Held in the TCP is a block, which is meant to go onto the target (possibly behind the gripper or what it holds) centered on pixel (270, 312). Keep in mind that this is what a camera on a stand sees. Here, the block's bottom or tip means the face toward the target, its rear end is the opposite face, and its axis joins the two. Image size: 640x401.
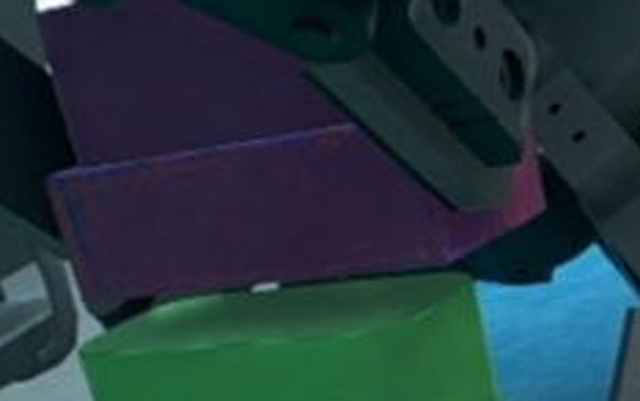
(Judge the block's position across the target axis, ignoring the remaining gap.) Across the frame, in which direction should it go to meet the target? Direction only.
left

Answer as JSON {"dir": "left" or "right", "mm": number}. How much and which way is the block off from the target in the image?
{"dir": "right", "mm": 8}

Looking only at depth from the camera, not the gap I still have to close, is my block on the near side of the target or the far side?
It's on the far side.

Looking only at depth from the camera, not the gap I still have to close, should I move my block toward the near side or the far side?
Toward the near side.

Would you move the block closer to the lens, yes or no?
Yes
